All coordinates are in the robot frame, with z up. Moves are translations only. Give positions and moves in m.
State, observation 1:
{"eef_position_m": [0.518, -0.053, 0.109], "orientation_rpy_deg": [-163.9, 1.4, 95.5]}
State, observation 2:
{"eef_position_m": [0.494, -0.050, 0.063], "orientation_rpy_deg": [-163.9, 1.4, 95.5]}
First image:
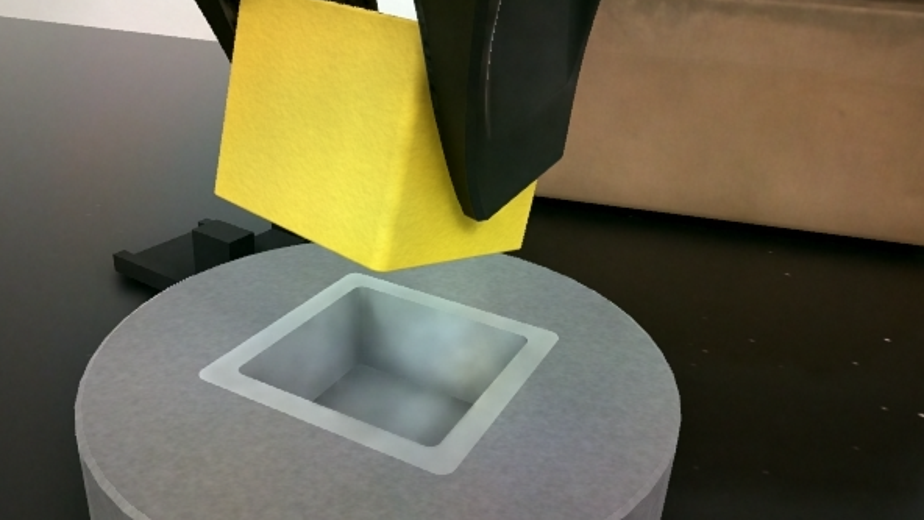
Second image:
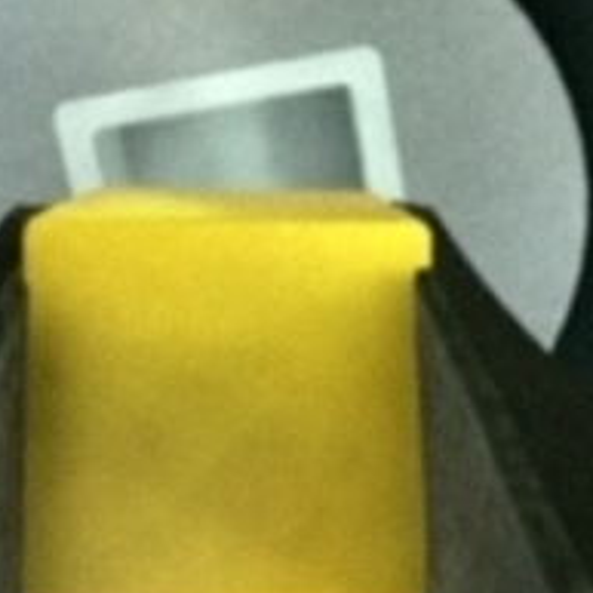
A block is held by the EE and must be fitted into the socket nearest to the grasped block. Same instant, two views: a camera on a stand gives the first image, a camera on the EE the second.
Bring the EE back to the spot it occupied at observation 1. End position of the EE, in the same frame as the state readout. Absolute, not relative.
[0.518, -0.053, 0.109]

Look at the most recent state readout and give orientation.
[-163.9, 1.4, 95.5]
